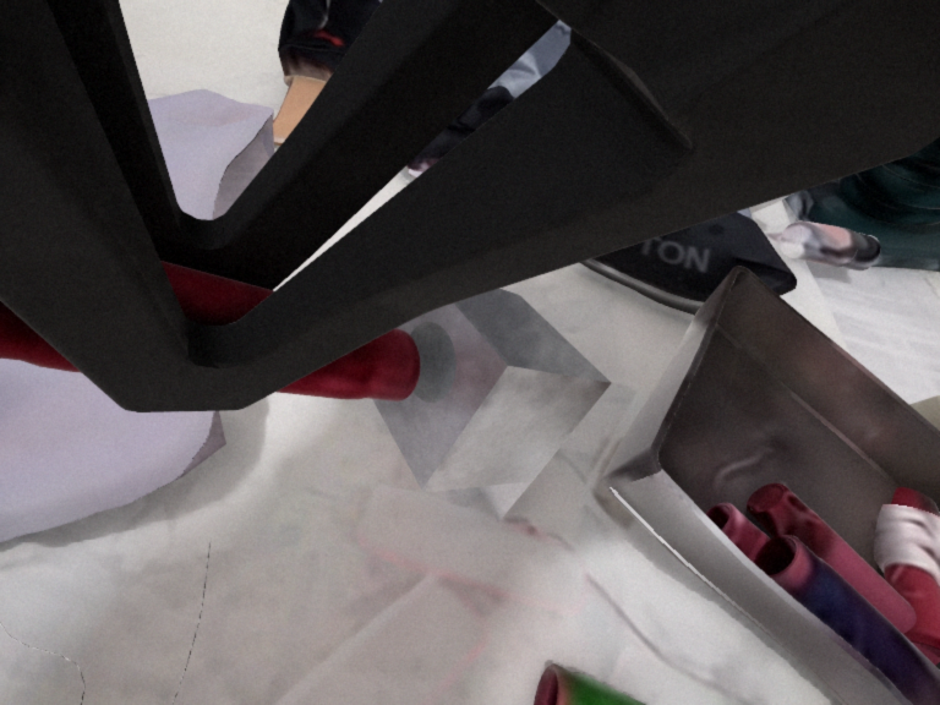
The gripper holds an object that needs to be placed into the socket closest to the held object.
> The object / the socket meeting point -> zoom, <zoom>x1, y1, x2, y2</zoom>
<zoom>360, 260, 550, 450</zoom>
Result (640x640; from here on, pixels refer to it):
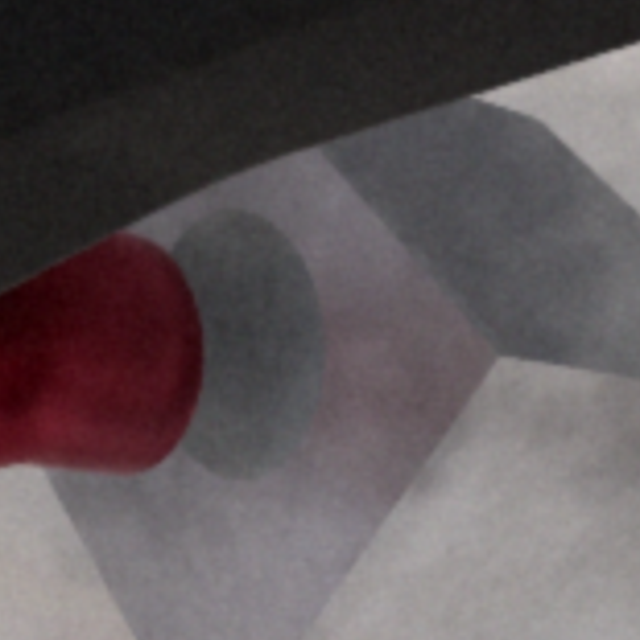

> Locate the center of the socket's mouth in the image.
(231, 341)

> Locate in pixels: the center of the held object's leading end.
(124, 351)

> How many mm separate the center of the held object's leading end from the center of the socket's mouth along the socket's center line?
6 mm

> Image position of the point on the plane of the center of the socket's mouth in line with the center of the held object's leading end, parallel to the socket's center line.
(211, 363)

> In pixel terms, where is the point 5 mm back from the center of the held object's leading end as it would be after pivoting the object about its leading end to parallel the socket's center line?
(48, 341)

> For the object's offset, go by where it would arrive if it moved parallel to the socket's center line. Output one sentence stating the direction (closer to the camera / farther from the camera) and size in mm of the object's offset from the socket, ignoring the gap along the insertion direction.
The object is 2 mm farther from the camera.

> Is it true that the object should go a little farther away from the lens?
No

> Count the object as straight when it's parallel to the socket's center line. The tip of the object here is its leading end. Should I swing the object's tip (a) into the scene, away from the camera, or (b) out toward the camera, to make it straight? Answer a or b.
b

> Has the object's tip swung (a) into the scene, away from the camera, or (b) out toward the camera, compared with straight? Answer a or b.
a

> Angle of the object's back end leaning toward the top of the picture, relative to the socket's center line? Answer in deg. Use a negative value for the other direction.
2.2

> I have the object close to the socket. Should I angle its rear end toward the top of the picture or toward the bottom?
Bottom
